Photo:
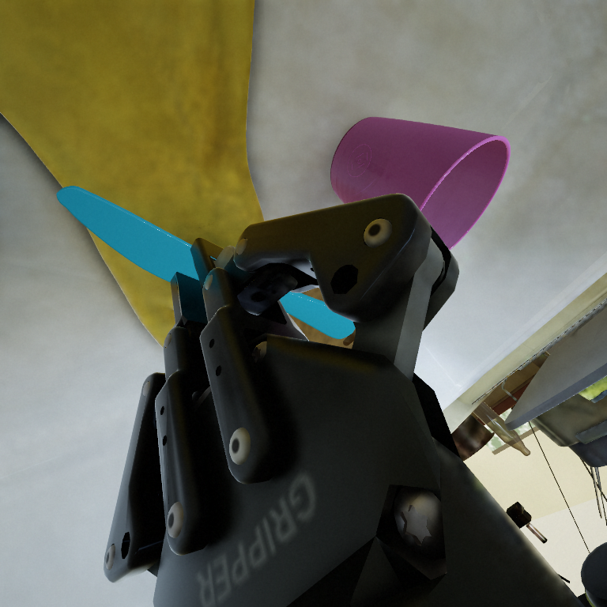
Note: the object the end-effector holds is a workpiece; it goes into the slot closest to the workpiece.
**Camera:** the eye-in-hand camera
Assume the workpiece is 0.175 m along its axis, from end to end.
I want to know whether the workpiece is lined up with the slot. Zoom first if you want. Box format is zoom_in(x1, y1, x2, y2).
zoom_in(250, 200, 420, 370)
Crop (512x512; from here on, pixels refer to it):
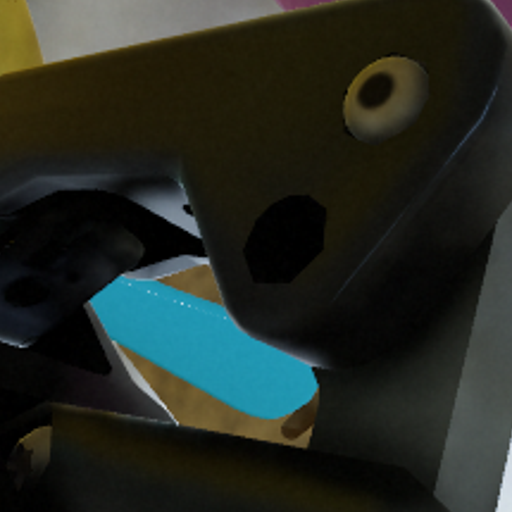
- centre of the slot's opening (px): (314, 406)
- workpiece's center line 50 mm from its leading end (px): (163, 327)
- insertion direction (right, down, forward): [0.56, 0.19, 0.81]
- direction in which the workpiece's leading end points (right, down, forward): [0.72, 0.34, 0.60]
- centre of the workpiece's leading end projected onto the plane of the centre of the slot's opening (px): (335, 400)
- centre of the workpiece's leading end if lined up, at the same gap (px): (285, 400)
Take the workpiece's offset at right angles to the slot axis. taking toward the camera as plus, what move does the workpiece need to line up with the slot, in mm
-5.5 mm
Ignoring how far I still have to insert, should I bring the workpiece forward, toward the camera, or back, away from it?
I should bring it back.
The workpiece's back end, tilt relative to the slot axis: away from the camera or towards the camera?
away
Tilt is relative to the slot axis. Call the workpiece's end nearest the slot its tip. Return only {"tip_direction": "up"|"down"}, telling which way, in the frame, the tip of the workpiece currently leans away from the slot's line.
{"tip_direction": "down"}
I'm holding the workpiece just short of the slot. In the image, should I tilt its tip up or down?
Up
